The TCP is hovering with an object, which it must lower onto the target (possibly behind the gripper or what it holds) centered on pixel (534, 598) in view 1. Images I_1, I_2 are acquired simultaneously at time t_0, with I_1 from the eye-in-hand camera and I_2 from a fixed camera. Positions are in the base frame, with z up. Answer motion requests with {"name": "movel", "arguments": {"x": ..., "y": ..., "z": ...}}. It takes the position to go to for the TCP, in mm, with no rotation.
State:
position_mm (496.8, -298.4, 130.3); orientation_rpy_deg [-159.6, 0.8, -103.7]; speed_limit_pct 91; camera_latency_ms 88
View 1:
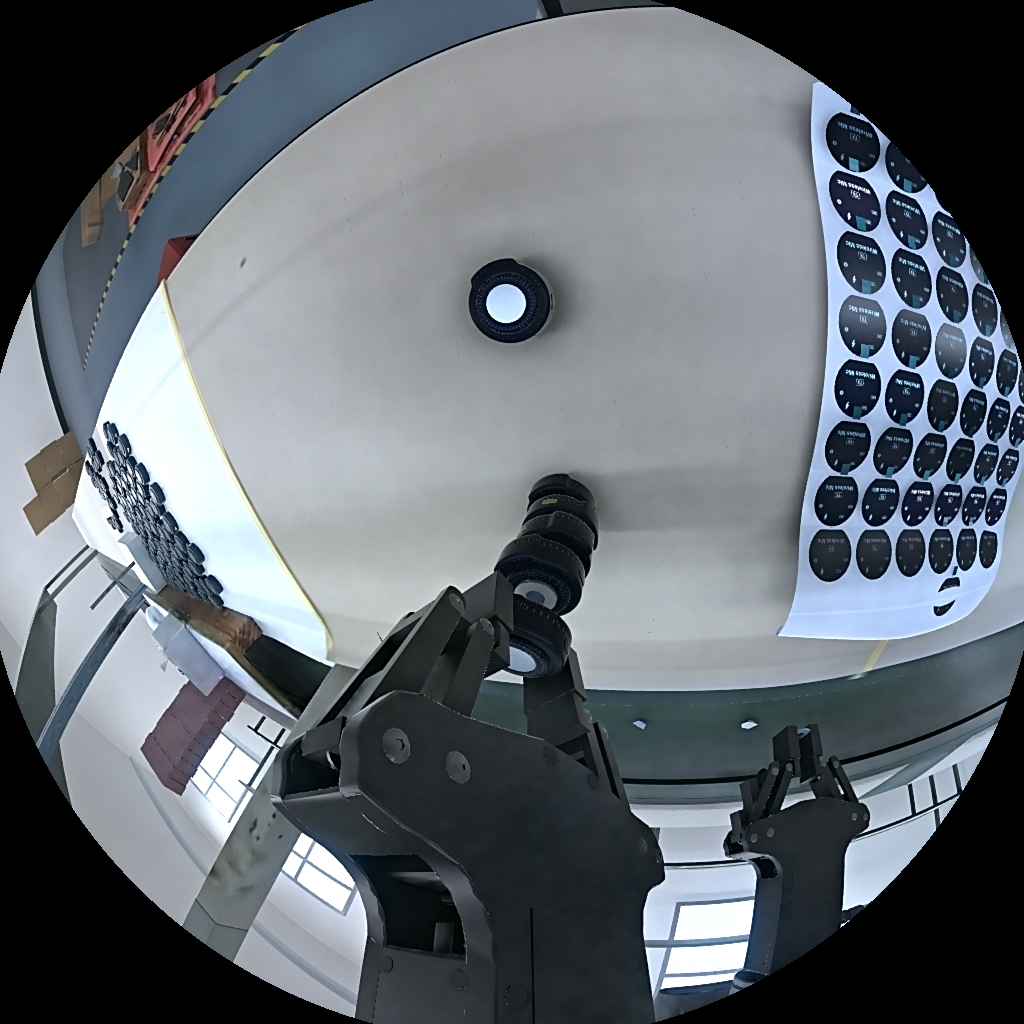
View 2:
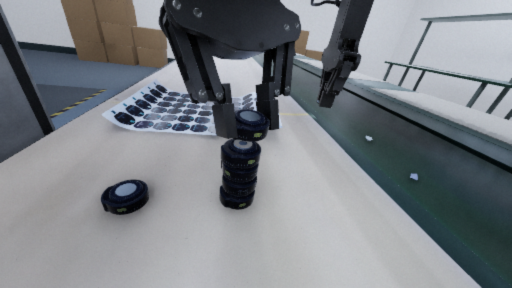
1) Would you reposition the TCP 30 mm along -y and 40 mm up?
{"name": "movel", "arguments": {"x": 496.8, "y": -328.4, "z": 170.3}}

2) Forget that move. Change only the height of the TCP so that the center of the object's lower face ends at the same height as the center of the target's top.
{"name": "movel", "arguments": {"x": 496.8, "y": -298.4, "z": 119.6}}
